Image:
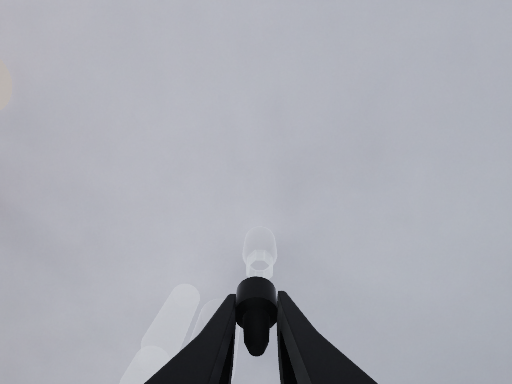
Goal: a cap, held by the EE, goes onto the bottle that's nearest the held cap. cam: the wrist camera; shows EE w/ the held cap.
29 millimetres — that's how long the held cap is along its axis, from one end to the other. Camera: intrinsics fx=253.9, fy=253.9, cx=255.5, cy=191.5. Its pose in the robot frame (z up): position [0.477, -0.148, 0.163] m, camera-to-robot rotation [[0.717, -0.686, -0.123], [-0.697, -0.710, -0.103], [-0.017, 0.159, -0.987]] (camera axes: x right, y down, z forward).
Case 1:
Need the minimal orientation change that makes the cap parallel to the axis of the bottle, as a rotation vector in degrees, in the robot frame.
[-7, 6, 0]
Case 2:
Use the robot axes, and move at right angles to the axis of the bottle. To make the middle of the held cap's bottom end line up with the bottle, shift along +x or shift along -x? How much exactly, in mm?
+x, 5.2 mm
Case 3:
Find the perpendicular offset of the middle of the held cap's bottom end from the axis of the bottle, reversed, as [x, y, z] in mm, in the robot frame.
[5.2, 3.2, 0.0]
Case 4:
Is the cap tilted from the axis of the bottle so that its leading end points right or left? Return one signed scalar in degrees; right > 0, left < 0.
-1
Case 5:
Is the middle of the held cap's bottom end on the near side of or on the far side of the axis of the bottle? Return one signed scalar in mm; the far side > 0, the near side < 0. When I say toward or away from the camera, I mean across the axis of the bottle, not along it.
+5.9
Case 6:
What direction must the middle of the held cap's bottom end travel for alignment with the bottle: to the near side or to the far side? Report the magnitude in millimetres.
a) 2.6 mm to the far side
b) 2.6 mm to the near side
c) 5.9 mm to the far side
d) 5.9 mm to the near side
d
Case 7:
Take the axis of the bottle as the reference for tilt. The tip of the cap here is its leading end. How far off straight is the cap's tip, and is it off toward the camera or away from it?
10°, toward the camera
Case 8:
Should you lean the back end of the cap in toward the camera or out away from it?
toward
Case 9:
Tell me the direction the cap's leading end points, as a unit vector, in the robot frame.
[0.11, 0.13, -0.99]
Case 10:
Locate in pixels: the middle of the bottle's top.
[259, 270]
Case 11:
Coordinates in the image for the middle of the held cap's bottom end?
[256, 292]
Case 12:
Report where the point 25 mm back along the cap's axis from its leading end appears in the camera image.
[255, 340]
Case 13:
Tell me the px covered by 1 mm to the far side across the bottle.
1.9
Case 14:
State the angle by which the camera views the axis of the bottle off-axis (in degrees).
26 degrees
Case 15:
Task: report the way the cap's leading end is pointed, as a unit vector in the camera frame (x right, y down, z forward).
[0.01, -0.32, 0.95]
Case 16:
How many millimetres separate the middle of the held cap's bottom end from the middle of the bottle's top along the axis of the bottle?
10.1 mm
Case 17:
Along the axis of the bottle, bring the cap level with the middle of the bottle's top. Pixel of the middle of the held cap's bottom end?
[256, 281]
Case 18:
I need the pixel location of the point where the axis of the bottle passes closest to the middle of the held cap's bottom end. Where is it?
[259, 280]
